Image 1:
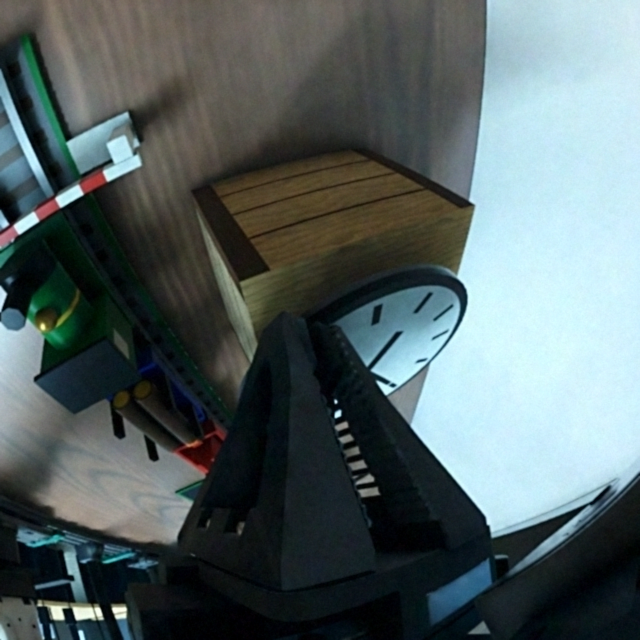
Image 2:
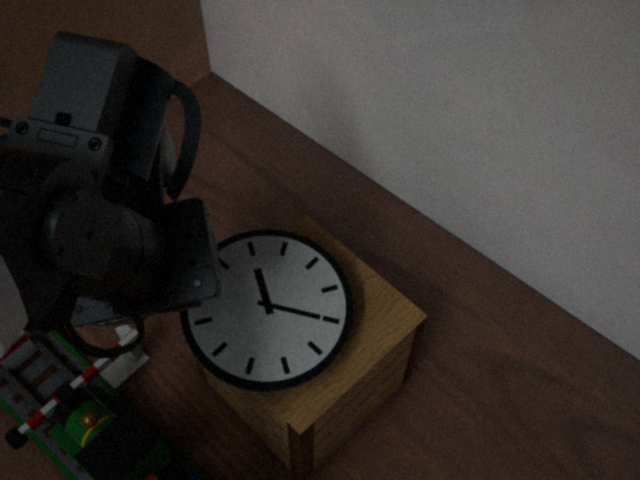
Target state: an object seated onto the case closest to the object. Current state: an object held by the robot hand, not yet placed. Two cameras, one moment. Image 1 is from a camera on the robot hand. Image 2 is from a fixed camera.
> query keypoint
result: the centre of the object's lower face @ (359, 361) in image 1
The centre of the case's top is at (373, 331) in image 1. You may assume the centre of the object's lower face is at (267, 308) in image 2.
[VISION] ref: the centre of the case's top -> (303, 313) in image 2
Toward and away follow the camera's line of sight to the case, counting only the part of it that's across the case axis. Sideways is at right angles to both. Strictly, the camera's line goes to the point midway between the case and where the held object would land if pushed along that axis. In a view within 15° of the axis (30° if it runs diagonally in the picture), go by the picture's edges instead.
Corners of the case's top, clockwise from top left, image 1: (239, 281), (476, 204), (433, 353), (283, 431)
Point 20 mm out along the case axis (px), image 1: (392, 352)
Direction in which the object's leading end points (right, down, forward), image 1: [-0.44, -0.73, 0.53]
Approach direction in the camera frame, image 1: [-0.48, -0.63, 0.62]
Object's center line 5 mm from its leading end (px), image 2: (267, 305)
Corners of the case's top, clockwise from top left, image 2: (178, 311), (306, 214), (428, 315), (300, 435)
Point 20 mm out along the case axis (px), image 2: (303, 300)
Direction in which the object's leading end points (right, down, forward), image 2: [-0.07, 0.47, 0.88]
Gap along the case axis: 23.2 mm
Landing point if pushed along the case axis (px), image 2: (269, 322)
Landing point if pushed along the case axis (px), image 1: (337, 333)
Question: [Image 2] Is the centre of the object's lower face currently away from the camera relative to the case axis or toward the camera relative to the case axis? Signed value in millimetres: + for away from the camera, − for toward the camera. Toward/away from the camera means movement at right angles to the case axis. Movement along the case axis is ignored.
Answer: -6.4
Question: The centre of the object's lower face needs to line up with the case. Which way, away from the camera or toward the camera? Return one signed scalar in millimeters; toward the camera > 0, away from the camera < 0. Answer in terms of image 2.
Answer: -6.4
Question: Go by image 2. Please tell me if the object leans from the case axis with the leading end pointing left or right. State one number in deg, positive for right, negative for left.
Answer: -2.6
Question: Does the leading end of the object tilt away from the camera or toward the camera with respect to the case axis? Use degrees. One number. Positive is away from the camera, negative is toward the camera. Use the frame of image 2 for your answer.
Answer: +7.5
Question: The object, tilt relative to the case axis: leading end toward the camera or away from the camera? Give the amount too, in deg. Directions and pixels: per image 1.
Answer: 5.4 deg toward
